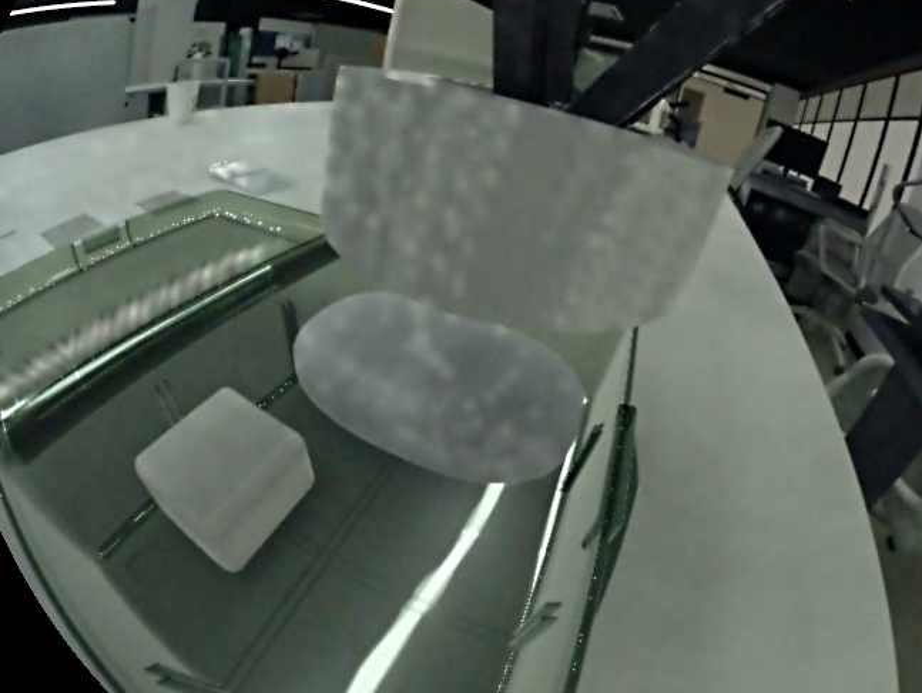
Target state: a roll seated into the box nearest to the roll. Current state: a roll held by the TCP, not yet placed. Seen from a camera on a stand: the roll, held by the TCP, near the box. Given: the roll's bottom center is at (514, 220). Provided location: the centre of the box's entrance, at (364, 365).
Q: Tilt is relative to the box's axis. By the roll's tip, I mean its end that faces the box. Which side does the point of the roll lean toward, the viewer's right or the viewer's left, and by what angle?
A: The viewer's left, 3°

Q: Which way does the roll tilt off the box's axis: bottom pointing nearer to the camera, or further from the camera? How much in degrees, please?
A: 1 degree further
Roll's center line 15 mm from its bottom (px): (536, 137)
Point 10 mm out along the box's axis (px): (363, 327)
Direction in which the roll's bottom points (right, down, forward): [-0.27, 0.86, 0.43]
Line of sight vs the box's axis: 51 degrees
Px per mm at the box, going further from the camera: 3.0
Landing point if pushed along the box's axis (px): (483, 385)
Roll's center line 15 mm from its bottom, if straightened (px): (532, 135)
